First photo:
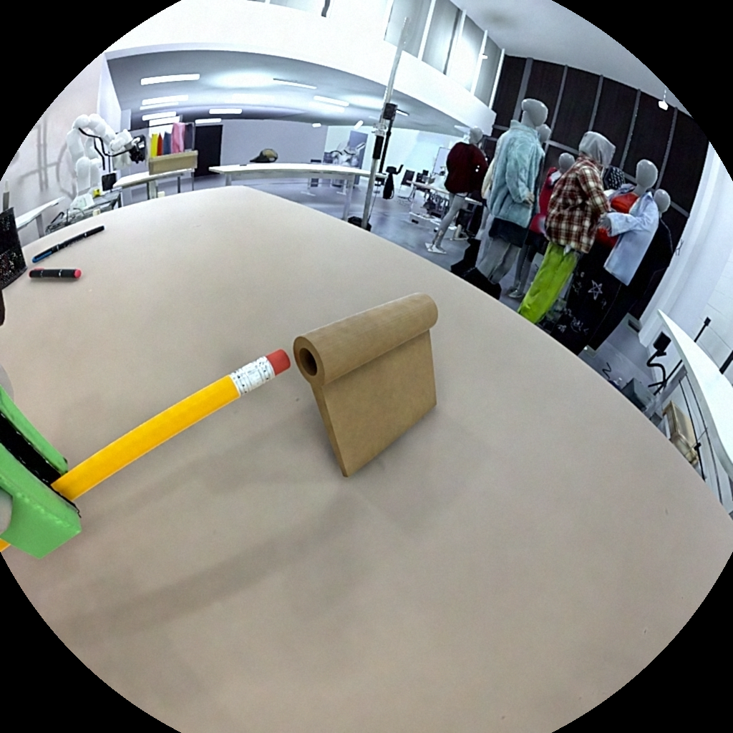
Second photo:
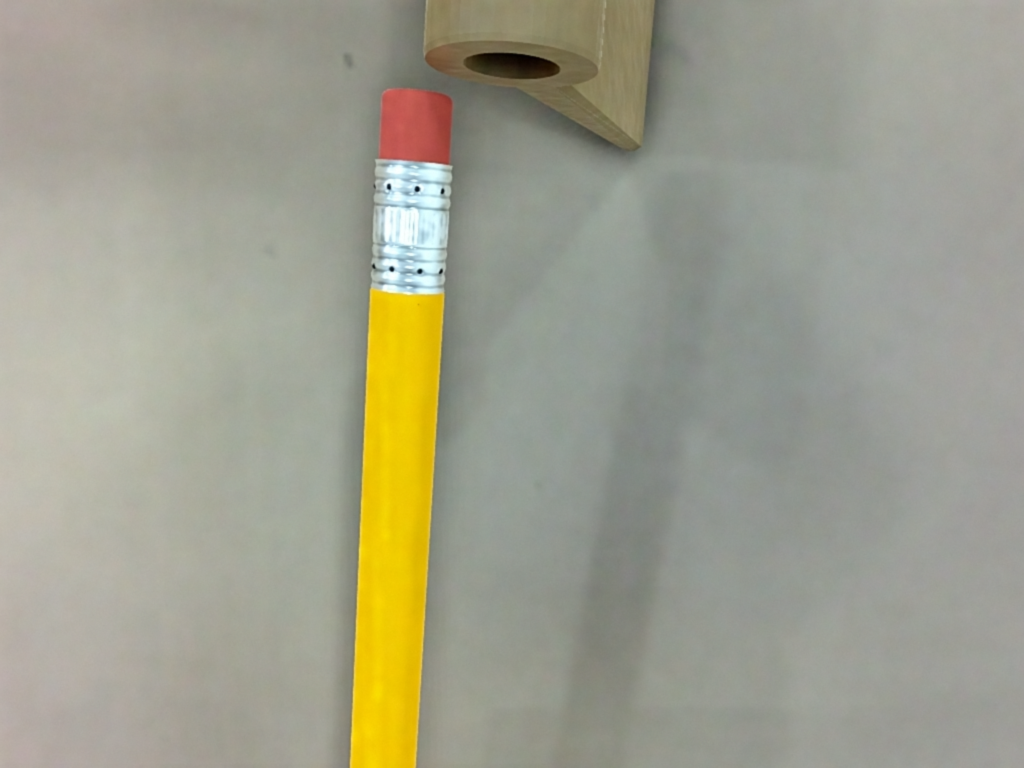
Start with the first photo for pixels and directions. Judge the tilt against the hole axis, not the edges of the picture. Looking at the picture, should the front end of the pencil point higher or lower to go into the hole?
lower
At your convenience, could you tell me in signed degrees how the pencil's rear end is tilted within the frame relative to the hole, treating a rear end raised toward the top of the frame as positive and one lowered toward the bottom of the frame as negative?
-4°
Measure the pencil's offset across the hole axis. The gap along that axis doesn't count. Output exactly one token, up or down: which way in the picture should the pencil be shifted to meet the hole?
down
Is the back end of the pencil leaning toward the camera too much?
No
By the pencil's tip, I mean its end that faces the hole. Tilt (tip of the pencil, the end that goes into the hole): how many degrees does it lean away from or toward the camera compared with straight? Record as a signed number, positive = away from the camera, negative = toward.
-4°
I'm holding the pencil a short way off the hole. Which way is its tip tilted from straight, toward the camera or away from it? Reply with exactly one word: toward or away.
toward
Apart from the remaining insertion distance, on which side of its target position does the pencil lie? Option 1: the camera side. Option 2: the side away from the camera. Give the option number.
2
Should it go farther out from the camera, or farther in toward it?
Farther in toward the camera, 8.0 mm.
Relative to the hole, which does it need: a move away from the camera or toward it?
toward
